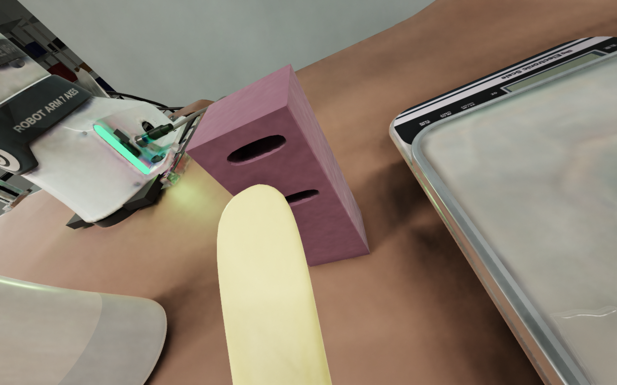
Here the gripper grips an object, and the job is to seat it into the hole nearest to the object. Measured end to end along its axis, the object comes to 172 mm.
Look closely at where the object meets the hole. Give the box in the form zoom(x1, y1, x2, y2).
zoom(30, 55, 360, 385)
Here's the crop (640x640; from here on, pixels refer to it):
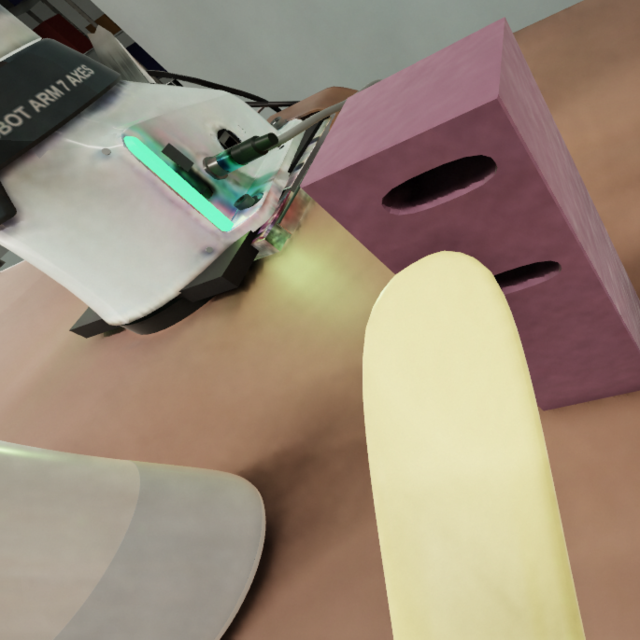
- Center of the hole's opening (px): [437, 186]
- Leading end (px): [421, 261]
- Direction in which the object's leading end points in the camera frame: [-0.28, -0.77, 0.57]
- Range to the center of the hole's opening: 8.4 cm
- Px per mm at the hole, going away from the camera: 4.3
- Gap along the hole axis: 18.9 mm
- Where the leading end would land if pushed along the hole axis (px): [437, 185]
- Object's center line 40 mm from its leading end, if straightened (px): [353, 580]
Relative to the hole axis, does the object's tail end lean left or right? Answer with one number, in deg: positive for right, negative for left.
16
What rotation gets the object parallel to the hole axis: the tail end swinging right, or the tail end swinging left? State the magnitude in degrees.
Left, 16 degrees
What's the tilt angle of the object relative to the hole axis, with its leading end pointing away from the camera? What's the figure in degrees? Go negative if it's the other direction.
0
